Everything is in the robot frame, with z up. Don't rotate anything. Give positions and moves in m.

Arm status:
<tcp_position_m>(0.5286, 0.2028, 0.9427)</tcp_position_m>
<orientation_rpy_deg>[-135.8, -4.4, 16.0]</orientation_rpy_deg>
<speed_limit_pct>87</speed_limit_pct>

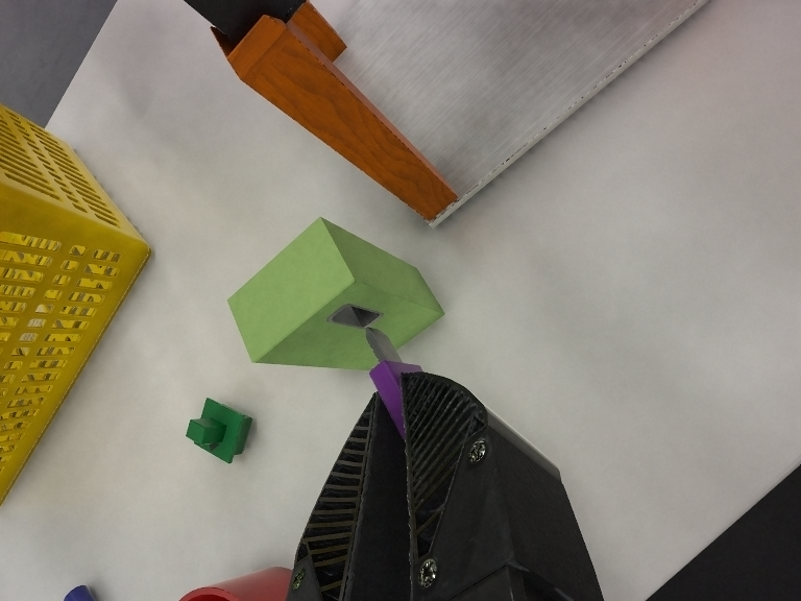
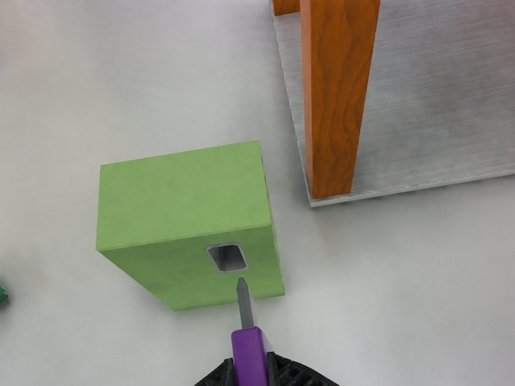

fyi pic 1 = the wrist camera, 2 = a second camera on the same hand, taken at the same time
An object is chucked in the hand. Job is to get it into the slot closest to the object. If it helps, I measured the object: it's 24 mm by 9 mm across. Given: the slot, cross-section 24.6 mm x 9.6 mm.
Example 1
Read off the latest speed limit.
87%
